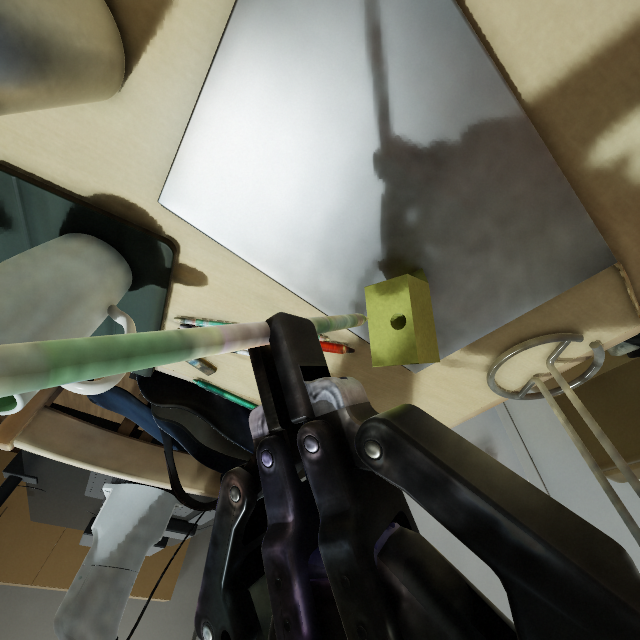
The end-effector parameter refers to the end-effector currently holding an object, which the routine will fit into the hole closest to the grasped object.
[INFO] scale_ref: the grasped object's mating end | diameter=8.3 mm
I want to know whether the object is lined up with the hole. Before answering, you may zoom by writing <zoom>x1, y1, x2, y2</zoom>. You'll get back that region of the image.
<zoom>320, 290, 430, 400</zoom>
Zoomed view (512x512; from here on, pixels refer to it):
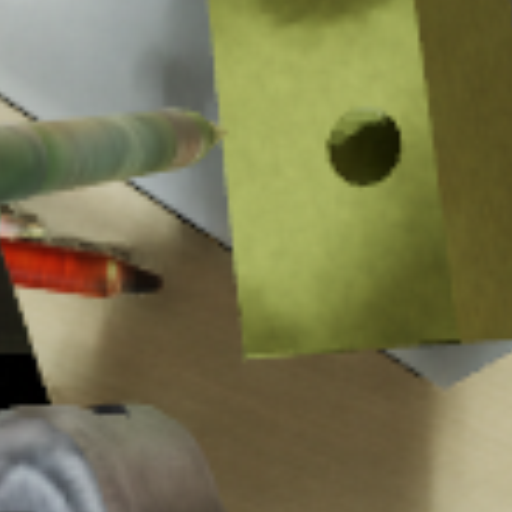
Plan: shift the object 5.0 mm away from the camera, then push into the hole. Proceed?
No. That move goes the wrong way. Tilt the object's tail end 6 degrees up in the image and 15 degrees away from the camera, pivoting on its leading end. Shift the object 5.0 mm toward the camera. Then push it straight in.
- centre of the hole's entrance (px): [363, 146]
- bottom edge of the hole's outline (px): [356, 186]
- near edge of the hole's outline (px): [401, 152]
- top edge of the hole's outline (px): [370, 105]
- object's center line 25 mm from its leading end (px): [159, 141]
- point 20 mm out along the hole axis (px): [301, 136]
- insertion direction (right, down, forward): [0.69, 0.08, 0.72]
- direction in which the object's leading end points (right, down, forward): [0.49, -0.05, 0.87]
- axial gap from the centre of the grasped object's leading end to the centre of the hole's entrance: 34.2 mm
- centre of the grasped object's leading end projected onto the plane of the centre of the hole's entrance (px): [335, 149]
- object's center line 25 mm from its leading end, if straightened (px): [119, 116]
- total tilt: 16 degrees
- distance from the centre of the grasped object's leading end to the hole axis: 5.2 mm
